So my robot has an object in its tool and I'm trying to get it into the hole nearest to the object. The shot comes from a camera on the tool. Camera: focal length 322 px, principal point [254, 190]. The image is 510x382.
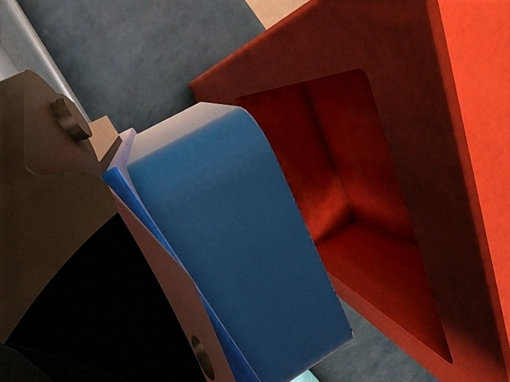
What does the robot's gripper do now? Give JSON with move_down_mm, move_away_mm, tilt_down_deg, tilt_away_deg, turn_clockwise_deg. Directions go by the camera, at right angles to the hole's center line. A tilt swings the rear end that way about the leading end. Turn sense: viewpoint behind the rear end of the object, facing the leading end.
{"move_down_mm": 7.5, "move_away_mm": -4.0, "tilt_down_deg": 1, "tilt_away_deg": -4, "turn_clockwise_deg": -3}
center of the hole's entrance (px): [319, 203]
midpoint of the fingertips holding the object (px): [151, 260]
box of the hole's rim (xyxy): [233, 66, 454, 366]
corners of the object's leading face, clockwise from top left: [197, 100], [254, 106], [363, 353], [270, 242]
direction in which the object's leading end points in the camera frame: [0.86, -0.49, 0.14]
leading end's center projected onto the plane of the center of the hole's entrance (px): [300, 183]
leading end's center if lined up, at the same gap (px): [283, 226]
